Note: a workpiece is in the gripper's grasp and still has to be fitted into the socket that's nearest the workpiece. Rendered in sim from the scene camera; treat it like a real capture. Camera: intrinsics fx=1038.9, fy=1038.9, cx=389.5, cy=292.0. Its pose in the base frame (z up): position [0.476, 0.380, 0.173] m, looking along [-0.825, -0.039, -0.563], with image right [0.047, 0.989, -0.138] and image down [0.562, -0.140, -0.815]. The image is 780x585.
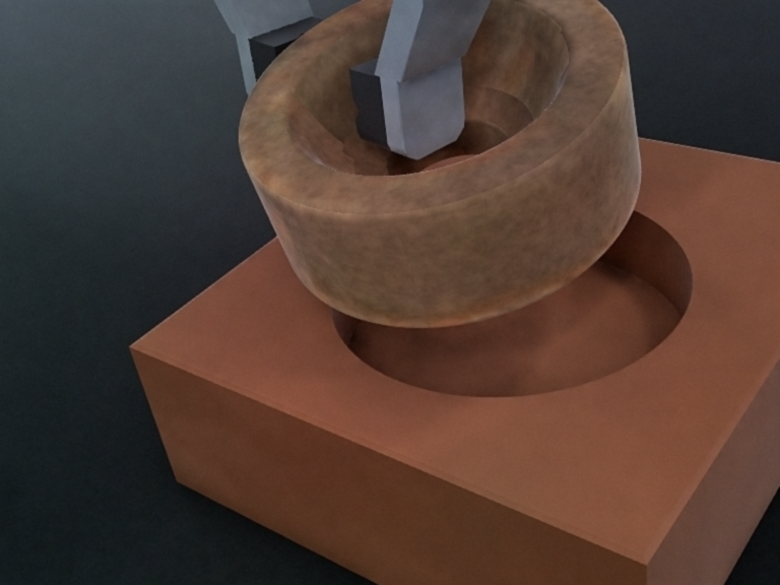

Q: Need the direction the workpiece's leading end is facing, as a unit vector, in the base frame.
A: [-0.18, 0.13, -0.98]
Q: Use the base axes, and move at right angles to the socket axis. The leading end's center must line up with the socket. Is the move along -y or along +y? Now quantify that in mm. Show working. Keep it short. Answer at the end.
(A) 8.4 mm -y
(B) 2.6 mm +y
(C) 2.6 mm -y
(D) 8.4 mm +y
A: Move right ≈ 8.8 mm, along [0.07, 1.00, 0.00]
Move to the far side ≈ -5.8 mm, along [-1.00, 0.07, 0.00]
y: 8.8 × 1.0 + -5.8 × 0.07 = 8.4 mm
Final answer: D
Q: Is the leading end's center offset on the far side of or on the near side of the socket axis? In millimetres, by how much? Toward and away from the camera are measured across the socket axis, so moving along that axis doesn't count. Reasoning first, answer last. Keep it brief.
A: Leading end at (457, 195), socket at (506, 279)
Gap along the axis ≈ 19.3 mm
Pushed straight in, it lands at (466, 269)
Its miss has a component of 14.4 px to the far side
Scale that way ≈ 2.49 px/mm
Offset = 14.4 / 2.49 = 5.8 mm
Final answer: 5.8 mm to the far side
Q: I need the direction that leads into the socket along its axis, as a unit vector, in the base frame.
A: [0.00, 0.00, -1.00]
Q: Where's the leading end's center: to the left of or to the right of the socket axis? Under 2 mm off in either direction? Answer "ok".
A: left
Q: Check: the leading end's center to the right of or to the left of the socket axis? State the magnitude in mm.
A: 8.8 mm left
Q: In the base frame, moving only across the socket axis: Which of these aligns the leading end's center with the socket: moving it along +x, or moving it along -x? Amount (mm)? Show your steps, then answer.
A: Move right ≈ 8.8 mm, along [0.07, 1.00, 0.00]
Move to the far side ≈ -5.8 mm, along [-1.00, 0.07, 0.00]
x: 8.8 × 0.07 + -5.8 × -1.0 = 6.4 mm
Final answer: 6.4 mm +x
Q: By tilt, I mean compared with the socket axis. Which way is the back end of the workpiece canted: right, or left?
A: It's canted left.
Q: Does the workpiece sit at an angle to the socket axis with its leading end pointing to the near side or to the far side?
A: far side
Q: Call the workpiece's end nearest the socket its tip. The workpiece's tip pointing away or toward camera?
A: away
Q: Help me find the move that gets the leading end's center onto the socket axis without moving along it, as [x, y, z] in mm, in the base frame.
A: [6.4, 8.4, 0.0]
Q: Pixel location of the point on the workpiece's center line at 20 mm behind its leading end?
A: (436, 122)
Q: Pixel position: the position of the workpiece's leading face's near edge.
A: (473, 326)
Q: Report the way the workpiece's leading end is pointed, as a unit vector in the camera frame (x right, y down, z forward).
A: [0.26, 0.68, 0.69]
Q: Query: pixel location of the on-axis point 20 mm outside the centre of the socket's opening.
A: (499, 201)
